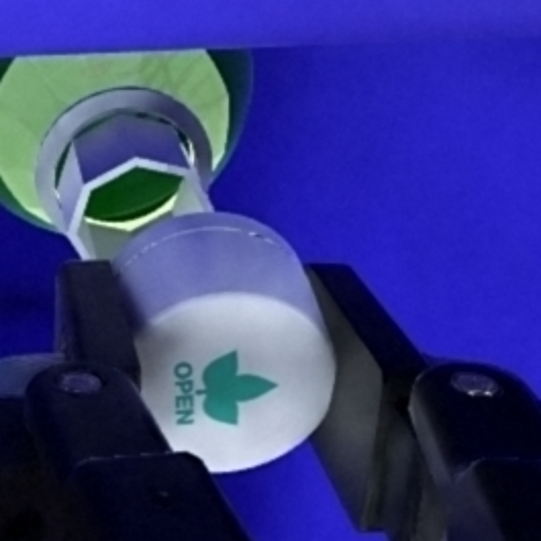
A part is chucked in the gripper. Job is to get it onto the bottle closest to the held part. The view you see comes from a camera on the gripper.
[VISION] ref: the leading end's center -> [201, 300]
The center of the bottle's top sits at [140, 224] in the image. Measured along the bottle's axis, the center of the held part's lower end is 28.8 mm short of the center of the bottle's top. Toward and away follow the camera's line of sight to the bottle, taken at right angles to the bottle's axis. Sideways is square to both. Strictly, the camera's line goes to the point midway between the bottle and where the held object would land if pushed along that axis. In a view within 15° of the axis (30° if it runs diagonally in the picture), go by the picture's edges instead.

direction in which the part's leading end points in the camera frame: [0.02, -0.56, 0.83]
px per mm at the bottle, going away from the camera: 5.2
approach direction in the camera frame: [-0.04, -0.54, 0.84]
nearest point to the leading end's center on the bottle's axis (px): [172, 320]
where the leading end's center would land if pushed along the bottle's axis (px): [165, 205]
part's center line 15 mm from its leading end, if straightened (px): [223, 361]
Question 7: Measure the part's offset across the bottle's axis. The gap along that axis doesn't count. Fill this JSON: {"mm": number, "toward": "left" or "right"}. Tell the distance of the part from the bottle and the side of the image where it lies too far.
{"mm": 4.9, "toward": "right"}
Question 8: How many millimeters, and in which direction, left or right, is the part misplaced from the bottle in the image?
4.9 mm, right
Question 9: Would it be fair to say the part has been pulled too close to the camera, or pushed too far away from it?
pulled
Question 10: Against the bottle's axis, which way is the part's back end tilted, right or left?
left
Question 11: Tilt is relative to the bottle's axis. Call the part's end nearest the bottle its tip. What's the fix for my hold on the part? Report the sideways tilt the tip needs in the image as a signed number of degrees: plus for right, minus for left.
-3°
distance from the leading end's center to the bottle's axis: 5.2 mm
